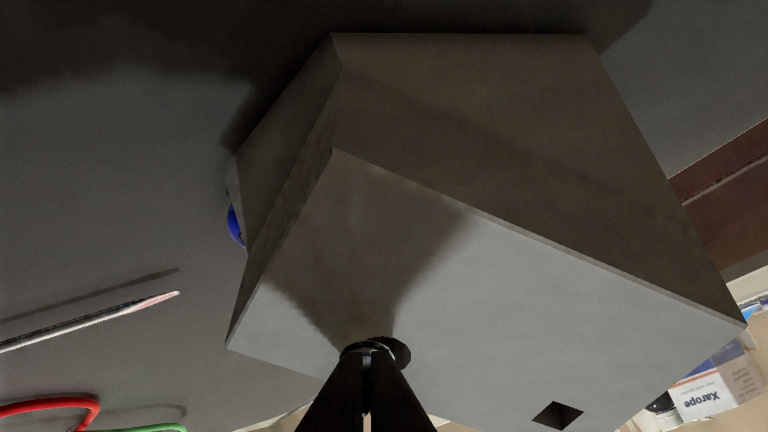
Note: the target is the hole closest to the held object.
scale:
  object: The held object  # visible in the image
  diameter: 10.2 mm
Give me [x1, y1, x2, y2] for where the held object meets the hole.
[270, 250, 450, 430]
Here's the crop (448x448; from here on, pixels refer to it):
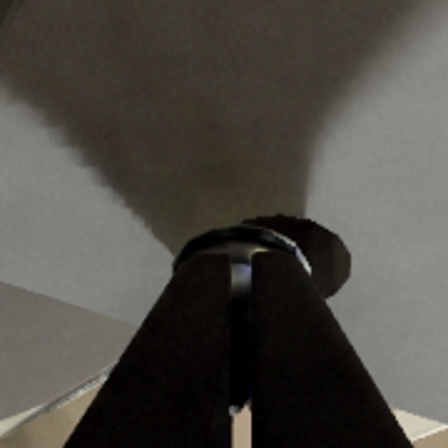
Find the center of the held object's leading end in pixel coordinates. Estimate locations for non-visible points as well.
[241, 259]
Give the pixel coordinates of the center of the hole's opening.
[278, 263]
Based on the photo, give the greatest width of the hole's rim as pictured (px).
146 px
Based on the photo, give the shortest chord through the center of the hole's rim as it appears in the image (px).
93 px
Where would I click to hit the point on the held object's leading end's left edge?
[172, 256]
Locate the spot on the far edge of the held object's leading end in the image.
[240, 303]
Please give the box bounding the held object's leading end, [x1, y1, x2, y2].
[173, 213, 310, 302]
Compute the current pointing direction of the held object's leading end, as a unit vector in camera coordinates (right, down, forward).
[0.02, -0.62, 0.78]
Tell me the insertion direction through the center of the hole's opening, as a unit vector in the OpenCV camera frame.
[0.02, -0.63, 0.78]
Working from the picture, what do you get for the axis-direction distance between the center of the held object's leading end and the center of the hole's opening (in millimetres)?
2.4 mm
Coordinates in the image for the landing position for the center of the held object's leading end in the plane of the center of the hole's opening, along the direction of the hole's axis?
[243, 233]
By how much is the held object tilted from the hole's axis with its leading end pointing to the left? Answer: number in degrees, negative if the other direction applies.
0
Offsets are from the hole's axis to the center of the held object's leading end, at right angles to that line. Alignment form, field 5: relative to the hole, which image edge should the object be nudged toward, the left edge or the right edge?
Right edge
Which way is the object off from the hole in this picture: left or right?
left
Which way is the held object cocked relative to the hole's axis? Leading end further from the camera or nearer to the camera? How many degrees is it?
0 degrees
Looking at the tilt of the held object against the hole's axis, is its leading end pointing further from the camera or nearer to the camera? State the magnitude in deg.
0 degrees
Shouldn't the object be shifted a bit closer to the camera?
No
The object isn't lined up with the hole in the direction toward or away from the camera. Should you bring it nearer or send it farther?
Farther
